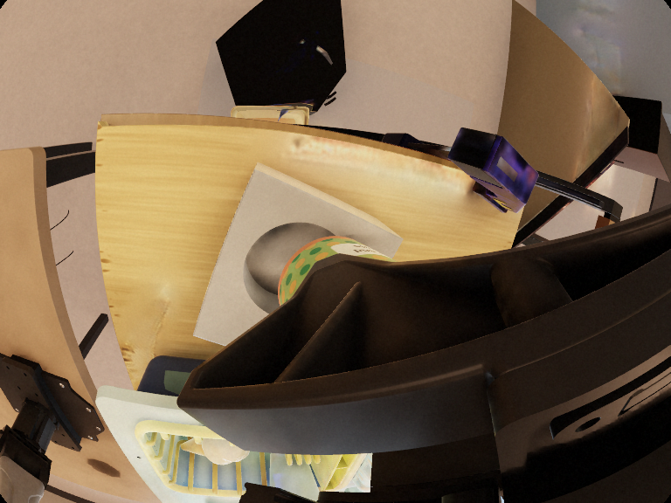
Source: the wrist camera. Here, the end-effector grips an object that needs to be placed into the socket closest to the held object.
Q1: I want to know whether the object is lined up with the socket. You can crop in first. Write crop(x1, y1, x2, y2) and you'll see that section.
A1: crop(210, 170, 450, 410)
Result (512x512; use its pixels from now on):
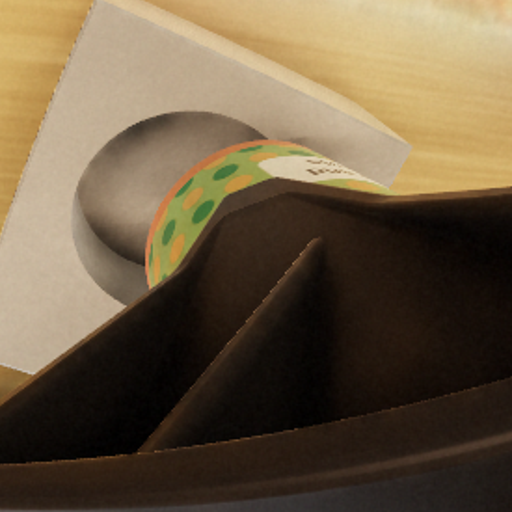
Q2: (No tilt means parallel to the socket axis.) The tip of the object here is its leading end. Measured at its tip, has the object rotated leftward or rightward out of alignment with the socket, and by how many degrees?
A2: Leftward, 9°
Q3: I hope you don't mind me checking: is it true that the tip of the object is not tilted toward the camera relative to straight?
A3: Yes
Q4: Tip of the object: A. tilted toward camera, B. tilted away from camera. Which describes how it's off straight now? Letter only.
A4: B
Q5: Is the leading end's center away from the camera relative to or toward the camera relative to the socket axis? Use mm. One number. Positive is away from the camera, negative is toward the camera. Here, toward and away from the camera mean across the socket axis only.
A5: 9
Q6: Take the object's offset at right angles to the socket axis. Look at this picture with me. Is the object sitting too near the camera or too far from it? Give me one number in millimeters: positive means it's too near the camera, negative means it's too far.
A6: -9 mm
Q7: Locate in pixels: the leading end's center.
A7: (258, 252)
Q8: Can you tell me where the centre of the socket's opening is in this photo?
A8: (187, 223)
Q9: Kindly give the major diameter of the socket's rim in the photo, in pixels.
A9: 230 px
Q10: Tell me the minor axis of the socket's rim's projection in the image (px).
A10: 205 px
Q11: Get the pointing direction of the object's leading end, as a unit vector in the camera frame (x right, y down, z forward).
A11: [-0.35, -0.26, 0.90]
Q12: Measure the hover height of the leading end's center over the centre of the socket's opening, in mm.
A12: 12 mm
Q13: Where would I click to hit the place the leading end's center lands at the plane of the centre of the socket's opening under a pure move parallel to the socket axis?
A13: (249, 231)
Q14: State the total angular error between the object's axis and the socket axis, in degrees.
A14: 9°
